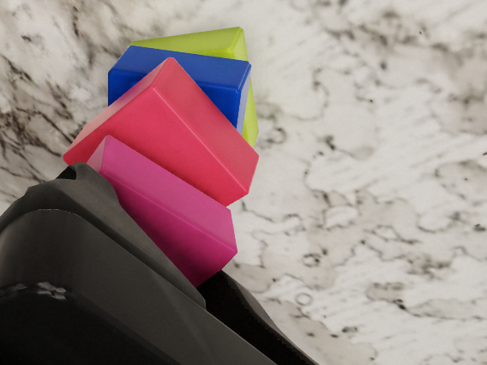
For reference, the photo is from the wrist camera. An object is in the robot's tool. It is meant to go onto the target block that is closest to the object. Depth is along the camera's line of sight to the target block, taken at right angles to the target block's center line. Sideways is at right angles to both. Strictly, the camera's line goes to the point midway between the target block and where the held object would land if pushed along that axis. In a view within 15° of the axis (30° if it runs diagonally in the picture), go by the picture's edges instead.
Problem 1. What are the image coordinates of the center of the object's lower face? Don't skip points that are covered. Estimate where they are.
(128, 225)

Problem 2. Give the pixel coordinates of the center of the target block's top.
(151, 175)

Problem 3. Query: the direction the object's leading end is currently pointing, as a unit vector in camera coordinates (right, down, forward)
[0.06, -0.55, 0.83]

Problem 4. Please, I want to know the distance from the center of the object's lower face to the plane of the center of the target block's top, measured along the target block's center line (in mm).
12.1 mm

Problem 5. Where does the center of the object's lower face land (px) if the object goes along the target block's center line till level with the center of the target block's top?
(145, 193)

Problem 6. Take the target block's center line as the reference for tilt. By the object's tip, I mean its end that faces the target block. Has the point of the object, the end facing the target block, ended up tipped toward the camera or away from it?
Away from it

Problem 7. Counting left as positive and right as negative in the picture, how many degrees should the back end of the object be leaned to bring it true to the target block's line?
12.7°

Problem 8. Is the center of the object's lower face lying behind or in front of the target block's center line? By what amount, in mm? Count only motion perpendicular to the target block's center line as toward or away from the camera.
Behind, 4.9 mm

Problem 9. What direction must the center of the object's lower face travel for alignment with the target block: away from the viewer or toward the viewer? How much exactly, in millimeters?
Toward, 4.9 mm

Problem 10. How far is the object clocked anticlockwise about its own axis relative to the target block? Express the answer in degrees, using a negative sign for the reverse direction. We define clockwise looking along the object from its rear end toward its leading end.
11.8
